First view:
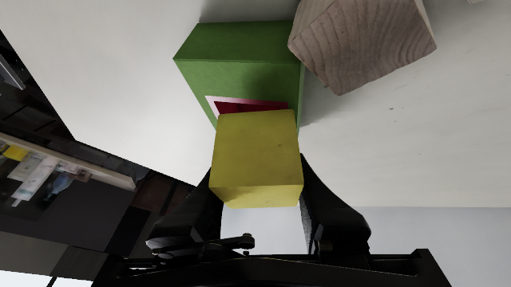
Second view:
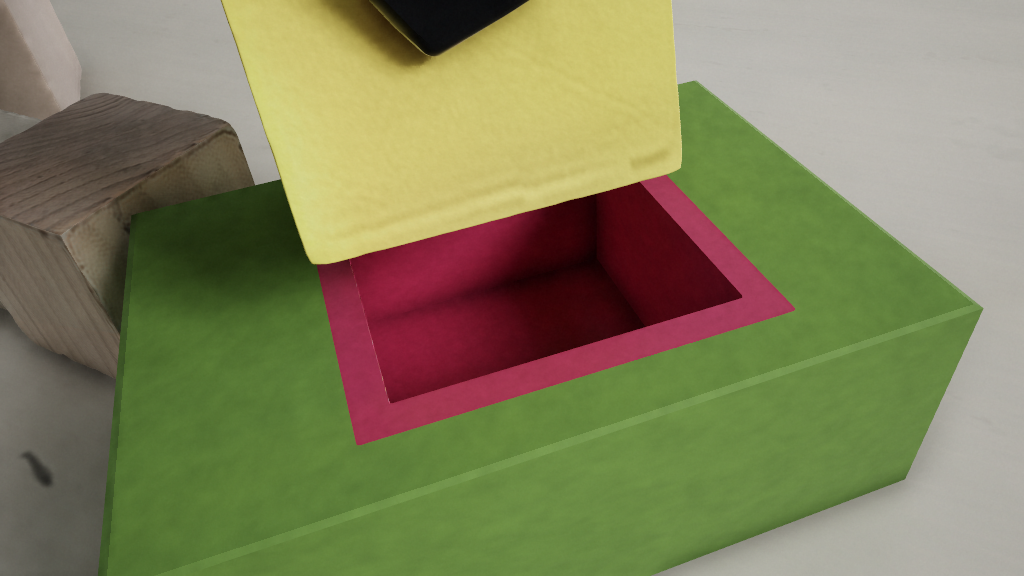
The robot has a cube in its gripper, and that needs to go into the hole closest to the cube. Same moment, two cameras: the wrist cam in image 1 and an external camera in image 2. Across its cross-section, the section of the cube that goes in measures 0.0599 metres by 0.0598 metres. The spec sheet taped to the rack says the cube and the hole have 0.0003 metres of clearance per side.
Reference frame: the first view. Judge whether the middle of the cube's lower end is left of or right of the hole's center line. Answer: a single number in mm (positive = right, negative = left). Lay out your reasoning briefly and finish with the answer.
Leading end at [258, 133], hole at [251, 124]
Gap along the axis ≈ 11.6 mm
Pushed straight in, it lands at [261, 123]
Its miss has a component of 9.3 px right
Scale that way ≈ 1.03 px/mm
Offset = 9.3 / 1.03 = 9.0 mm
Answer: 9.0
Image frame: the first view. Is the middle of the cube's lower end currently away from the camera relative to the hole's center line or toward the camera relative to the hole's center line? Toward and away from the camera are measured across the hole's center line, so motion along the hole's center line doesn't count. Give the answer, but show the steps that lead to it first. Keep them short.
The first view: leading end at [258, 133], hole at [251, 124]
The second view: leading end at [466, 167], hole at [513, 242]
Let g be the gap along the axis, d the offset away from the first view's camera, and s the offset to the right in the first view
s ≈ 9.0 mm
In the first view it looks 5.3 mm out along the axis: 0.84 g + 0.54 d - 0.02 s = 5.3
In the second view it looks -7.5 mm across the axis (right is positive): 1.0 d + 0.05 s = -7.5
Solving: g = 11.6 mm, d = -8.0 mm
Answer: Toward
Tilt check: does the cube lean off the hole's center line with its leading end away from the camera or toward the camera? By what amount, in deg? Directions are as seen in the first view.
Away, 6°
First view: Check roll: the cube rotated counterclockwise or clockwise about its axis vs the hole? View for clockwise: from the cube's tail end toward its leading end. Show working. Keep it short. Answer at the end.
Across its leading end, its midline runs from [226, 135] to [291, 131]
Matched to the hole, that would run from [226, 135] to [291, 130]
So it's rolled about 2° clockwise
Answer: Clockwise
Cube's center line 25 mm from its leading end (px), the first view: [258, 157]
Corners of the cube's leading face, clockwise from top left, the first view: [217, 114], [293, 108], [289, 147], [233, 150]
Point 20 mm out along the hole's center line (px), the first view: [245, 141]
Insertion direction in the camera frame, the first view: [0.24, -0.85, 0.46]
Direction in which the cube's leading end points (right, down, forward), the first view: [0.00, -0.85, 0.53]
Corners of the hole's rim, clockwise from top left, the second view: [331, 198], [596, 133], [743, 297], [389, 405]
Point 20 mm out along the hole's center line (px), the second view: [504, 149]
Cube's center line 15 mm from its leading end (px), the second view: [449, 87]
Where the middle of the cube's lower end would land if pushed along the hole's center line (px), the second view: [473, 217]
